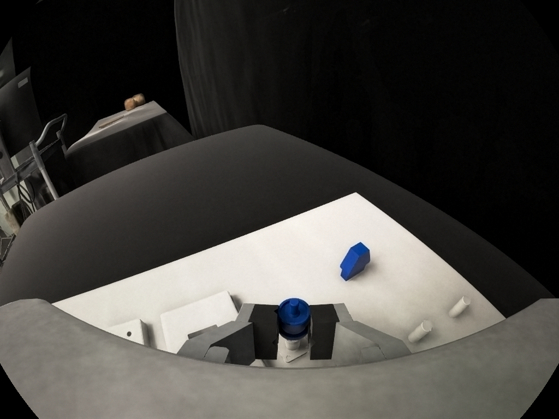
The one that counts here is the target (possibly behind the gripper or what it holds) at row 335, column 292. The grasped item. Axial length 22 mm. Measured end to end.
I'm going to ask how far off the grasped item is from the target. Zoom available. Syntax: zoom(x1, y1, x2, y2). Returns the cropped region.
zoom(240, 280, 340, 380)
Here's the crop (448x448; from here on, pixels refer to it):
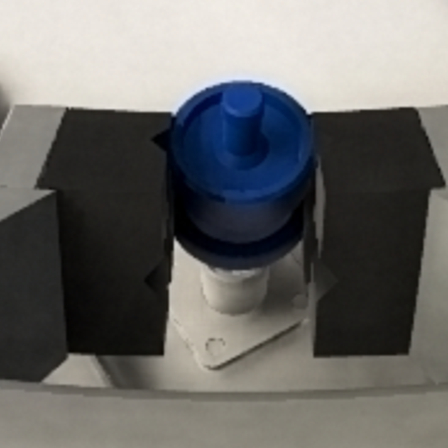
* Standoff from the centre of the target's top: 18 mm
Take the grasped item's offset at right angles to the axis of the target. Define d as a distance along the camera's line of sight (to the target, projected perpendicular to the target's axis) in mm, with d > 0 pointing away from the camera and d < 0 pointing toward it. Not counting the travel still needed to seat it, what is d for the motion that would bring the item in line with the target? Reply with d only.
2
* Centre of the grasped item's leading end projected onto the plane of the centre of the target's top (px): [237, 263]
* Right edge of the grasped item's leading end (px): [310, 209]
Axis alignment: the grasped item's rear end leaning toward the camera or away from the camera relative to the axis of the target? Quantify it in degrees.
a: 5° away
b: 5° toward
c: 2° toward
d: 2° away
a
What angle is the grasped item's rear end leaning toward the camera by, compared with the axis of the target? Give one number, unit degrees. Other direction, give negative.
-5
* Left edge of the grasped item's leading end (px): [166, 207]
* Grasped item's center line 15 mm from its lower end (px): [242, 136]
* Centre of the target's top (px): [235, 249]
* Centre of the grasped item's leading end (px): [238, 209]
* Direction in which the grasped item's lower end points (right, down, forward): [0.03, 0.84, 0.55]
